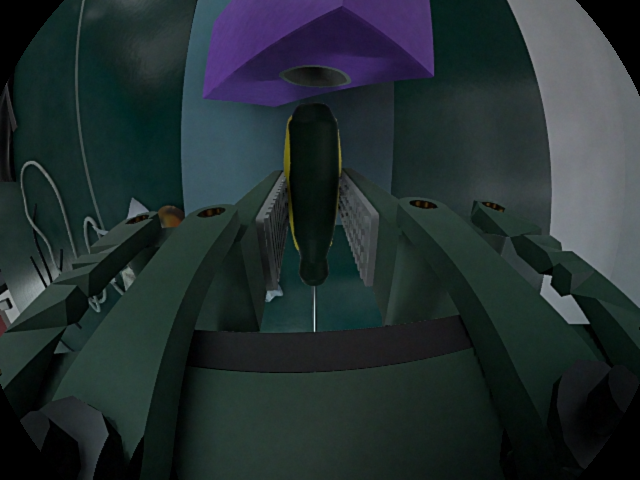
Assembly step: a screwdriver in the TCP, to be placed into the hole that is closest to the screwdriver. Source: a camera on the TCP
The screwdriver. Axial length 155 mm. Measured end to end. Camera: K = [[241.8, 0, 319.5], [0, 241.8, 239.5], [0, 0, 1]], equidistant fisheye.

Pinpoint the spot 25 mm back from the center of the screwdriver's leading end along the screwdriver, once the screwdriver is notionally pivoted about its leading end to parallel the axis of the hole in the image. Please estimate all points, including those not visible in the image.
(309, 155)
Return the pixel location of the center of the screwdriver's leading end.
(312, 102)
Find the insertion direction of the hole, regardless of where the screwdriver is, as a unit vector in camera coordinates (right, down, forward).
[0.06, -0.95, -0.31]
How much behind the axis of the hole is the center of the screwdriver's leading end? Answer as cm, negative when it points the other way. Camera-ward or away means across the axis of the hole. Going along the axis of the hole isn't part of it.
0.06
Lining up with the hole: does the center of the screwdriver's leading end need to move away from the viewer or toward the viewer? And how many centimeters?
0.06 cm toward
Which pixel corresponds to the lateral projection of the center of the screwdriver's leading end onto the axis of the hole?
(313, 102)
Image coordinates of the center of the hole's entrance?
(315, 77)
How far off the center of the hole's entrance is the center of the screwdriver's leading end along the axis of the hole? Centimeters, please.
1.25 cm
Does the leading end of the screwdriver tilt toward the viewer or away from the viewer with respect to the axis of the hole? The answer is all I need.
toward
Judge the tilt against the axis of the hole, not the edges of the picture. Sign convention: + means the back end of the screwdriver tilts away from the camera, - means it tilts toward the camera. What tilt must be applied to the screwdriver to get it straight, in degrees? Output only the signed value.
-5
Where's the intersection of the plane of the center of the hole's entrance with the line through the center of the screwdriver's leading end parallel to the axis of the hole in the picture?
(314, 77)
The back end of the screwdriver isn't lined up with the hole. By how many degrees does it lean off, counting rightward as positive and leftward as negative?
+3°
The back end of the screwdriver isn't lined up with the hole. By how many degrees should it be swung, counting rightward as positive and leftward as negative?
-3°
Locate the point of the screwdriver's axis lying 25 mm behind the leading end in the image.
(312, 155)
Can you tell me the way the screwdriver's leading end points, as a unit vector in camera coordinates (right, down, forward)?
[0.00, -0.92, -0.40]
